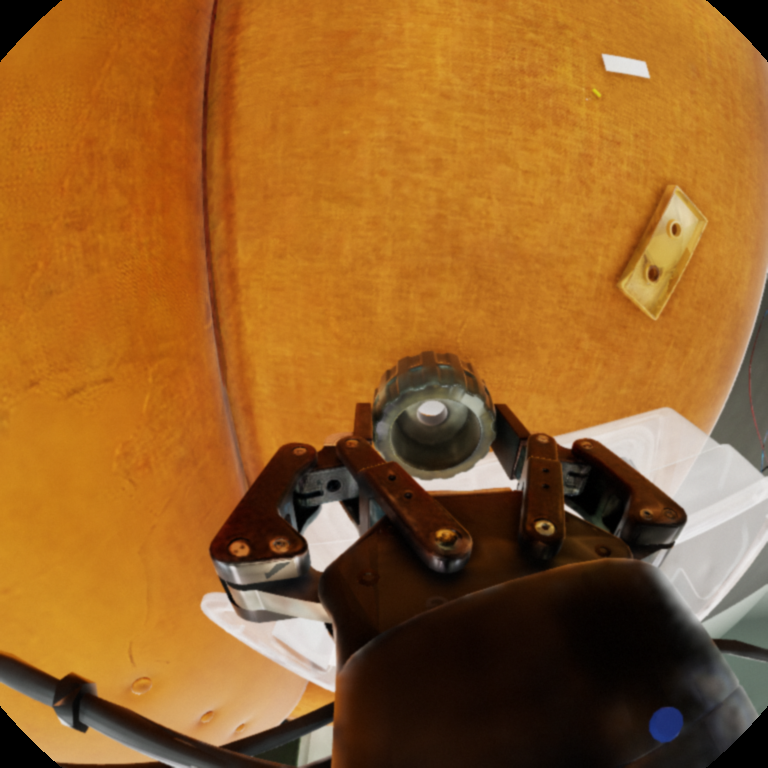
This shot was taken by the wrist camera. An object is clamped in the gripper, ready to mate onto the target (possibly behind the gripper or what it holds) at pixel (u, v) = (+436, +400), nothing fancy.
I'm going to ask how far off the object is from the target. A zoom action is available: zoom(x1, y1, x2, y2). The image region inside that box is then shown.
zoom(320, 290, 520, 490)
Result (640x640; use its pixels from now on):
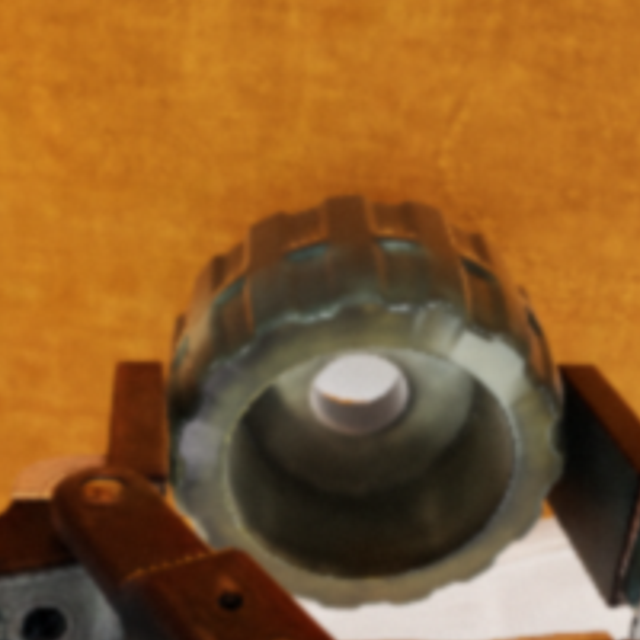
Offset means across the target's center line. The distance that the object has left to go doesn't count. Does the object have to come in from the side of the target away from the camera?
No
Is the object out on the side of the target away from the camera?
No
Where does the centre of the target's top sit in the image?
(371, 352)
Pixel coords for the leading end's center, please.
(354, 362)
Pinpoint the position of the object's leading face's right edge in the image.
(536, 330)
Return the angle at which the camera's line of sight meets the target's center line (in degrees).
32.1
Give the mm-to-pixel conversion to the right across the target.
5.9
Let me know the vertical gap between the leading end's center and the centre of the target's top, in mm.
6.3
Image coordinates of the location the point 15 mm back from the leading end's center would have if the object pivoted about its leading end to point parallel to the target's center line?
(363, 414)
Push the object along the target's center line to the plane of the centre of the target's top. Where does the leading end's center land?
(351, 342)
